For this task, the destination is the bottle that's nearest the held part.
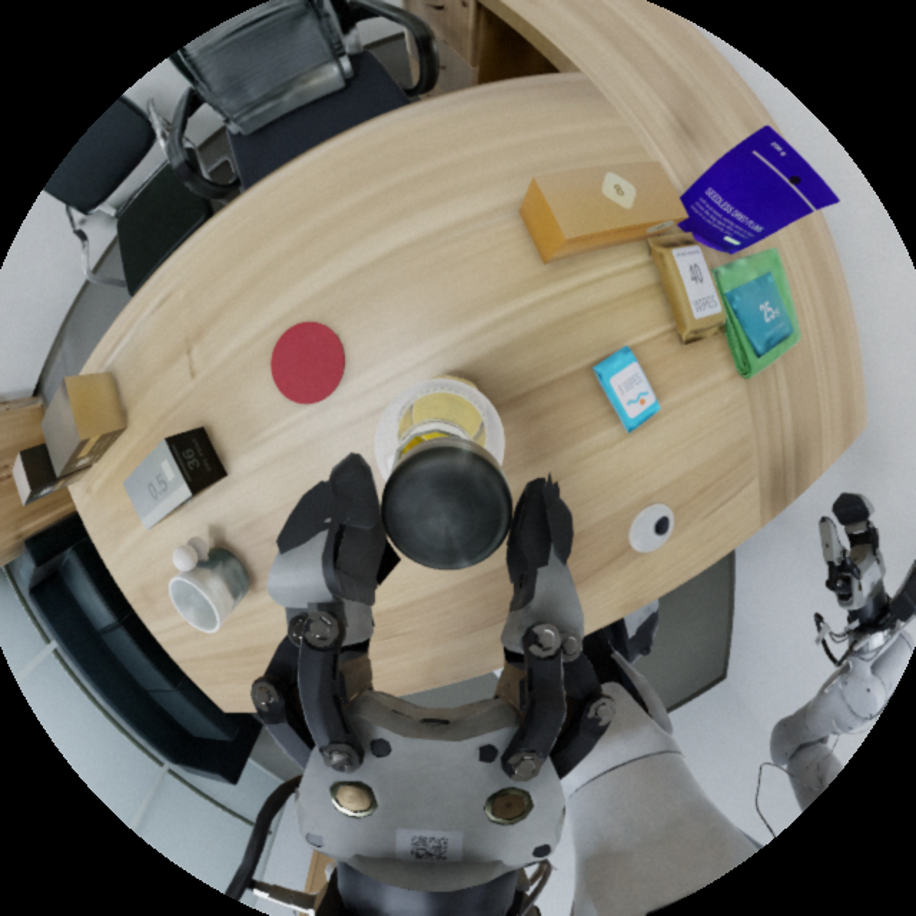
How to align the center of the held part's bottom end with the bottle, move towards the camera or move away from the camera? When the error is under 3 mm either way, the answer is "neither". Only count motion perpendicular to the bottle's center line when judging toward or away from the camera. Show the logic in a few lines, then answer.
Leading end at [448, 494], bottle at [435, 472]
Gap along the axis ≈ 18.3 mm
Pushed straight on, it lands at [449, 478]
Its miss has a component of 3.5 px away from the camera
Scale that way ≈ 2.39 px/mm
Offset = 3.5 / 2.39 = 1.5 mm
So: neither

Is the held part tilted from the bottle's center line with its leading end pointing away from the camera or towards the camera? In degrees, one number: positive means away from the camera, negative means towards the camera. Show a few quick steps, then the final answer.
Leading end at [448, 494]
10 mm back along its center line: [447, 505]
If it were straight, that would be at [447, 505]
The difference has a component of 0.3 px away from the camera
At about 2.87 px/mm, that's 0.3 / 2.87 = 0.1 mm
Its rear end leans asin(0.1 / 10) = 1° that way, so its leading end points towards the camera
So: -1

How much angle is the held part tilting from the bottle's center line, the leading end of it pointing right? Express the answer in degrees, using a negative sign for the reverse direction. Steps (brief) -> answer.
Leading end at [448, 494]
10 mm back along its center line: [447, 505]
If it were straight, that would be at [447, 505]
The difference has a component of 0.4 px left
At about 3.11 px/mm, that's 0.4 / 3.11 = 0.1 mm
Its rear end leans asin(0.1 / 10) = 1° that way, so its leading end points right
So: 1
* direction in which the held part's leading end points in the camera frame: [0.01, -0.26, 0.97]
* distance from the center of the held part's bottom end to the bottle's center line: 6.1 mm
